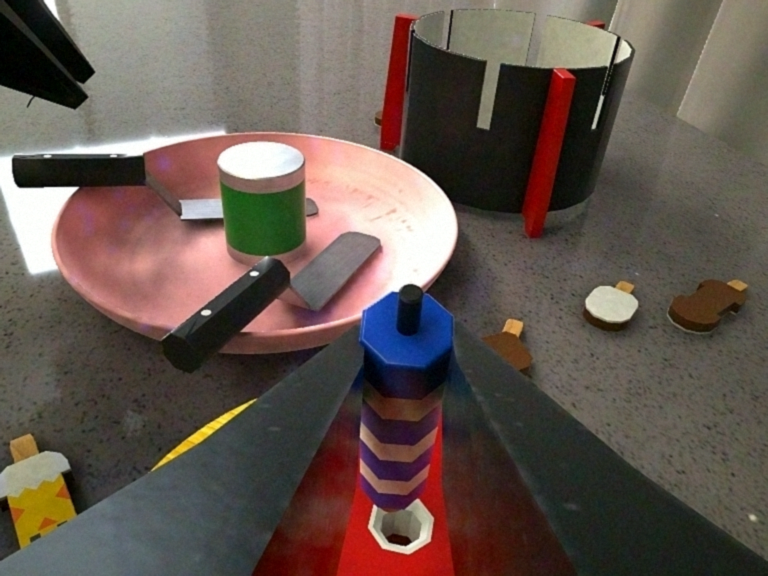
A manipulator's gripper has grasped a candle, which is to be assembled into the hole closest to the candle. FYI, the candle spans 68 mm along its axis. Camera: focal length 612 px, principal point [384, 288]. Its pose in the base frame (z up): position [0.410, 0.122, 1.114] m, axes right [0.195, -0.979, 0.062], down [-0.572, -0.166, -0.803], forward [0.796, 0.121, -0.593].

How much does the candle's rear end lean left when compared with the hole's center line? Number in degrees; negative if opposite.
0
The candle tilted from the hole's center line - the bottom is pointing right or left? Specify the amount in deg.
0°
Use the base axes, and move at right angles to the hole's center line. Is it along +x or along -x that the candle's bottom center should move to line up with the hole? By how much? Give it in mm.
+x, 4.3 mm
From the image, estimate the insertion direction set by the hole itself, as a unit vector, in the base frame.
[0.00, 0.00, -1.00]
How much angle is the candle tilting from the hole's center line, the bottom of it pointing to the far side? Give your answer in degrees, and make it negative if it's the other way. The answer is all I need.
15
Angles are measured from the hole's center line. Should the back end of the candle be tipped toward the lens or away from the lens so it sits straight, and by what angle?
Away from the lens, 15°
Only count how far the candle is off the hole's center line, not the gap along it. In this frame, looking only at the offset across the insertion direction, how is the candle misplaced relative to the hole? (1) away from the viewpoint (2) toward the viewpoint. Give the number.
2
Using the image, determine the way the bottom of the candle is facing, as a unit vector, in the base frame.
[0.25, 0.02, -0.97]
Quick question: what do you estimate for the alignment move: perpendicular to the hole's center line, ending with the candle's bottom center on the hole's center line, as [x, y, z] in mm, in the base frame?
[4.3, -2.6, 0.0]
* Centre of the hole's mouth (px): [401, 522]
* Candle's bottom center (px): [390, 499]
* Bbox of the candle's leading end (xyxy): [374, 483, 406, 514]
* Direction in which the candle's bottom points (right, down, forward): [-0.03, 0.63, 0.78]
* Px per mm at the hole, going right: 4.5
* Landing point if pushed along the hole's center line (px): [386, 537]
